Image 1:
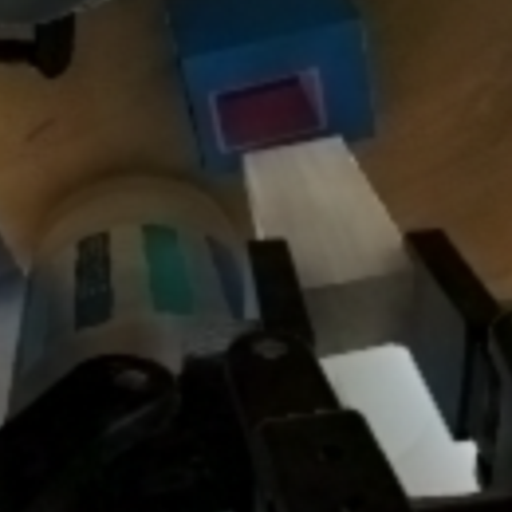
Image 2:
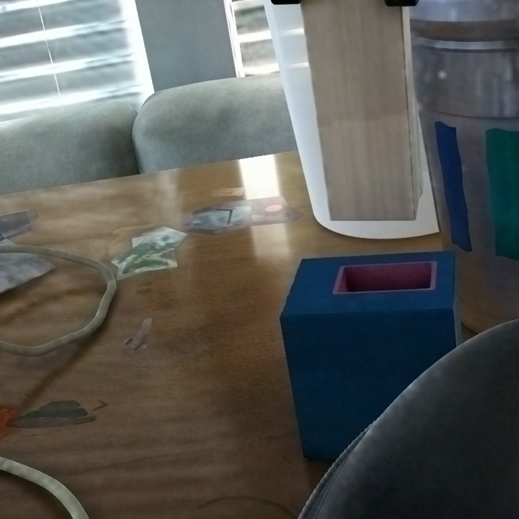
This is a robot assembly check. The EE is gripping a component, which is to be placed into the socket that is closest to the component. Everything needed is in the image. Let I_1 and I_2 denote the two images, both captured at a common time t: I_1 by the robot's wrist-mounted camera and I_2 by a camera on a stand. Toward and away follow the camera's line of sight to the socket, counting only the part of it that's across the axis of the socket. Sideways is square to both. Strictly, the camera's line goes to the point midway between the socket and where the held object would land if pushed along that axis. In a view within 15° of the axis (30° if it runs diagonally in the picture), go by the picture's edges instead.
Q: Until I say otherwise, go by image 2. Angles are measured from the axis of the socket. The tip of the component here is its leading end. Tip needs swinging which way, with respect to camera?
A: Toward the camera.
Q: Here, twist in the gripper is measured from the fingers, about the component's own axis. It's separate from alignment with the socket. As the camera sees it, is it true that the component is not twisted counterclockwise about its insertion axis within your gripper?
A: No
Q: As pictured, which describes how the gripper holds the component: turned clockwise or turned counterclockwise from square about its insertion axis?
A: It's held turned counterclockwise from square.
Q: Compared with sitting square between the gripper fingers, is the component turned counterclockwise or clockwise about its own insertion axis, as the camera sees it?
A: Counterclockwise
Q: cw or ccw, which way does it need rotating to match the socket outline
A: ccw
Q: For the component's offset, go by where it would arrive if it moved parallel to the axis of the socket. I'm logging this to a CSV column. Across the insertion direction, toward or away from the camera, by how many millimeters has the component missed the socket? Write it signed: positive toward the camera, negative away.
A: -8
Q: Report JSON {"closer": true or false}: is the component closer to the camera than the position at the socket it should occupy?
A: {"closer": false}
